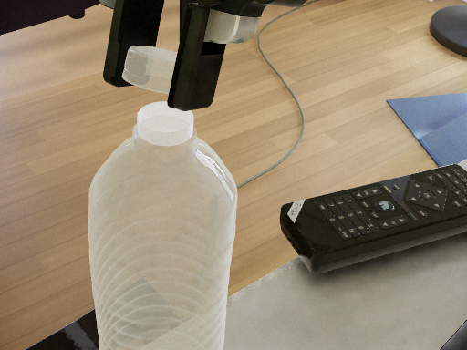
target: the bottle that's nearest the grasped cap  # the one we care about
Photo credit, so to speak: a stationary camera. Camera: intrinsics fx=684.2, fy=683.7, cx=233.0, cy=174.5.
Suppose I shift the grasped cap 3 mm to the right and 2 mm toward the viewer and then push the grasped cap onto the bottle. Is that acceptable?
No. Swing the grasped cap's back end 11 deg to the left and 18 deg toward the viewer, pivoting on its lower end. Then make that move, and slide it straight on.
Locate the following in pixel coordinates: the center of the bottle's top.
(165,116)
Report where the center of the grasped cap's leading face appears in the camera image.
(158,84)
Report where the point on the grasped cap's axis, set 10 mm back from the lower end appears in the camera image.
(163,58)
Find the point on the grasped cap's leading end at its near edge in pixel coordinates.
(160,93)
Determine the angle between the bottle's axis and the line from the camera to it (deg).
57 deg
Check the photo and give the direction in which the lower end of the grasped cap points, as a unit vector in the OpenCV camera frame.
[-0.23, 0.92, 0.31]
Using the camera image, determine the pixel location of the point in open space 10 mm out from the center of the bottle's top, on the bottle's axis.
(165,93)
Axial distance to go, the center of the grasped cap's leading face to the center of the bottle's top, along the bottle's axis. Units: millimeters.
13 mm
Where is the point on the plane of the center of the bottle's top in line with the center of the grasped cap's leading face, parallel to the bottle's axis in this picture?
(158,112)
